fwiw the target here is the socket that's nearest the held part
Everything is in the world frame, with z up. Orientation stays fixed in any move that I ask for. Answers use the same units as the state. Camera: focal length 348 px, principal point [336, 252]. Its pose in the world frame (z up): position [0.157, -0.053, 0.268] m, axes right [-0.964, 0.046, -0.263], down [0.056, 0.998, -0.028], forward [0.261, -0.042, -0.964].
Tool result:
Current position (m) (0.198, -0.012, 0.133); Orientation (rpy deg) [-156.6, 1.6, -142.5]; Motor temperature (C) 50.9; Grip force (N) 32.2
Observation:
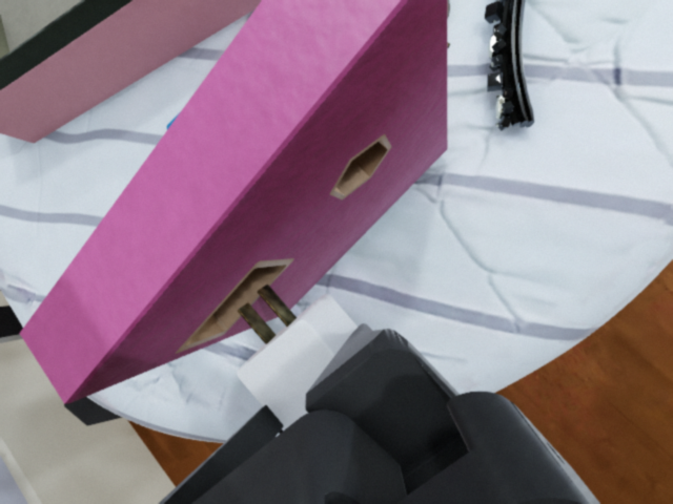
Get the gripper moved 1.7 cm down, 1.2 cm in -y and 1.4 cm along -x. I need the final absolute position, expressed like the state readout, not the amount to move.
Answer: (0.184, -0.024, 0.116)
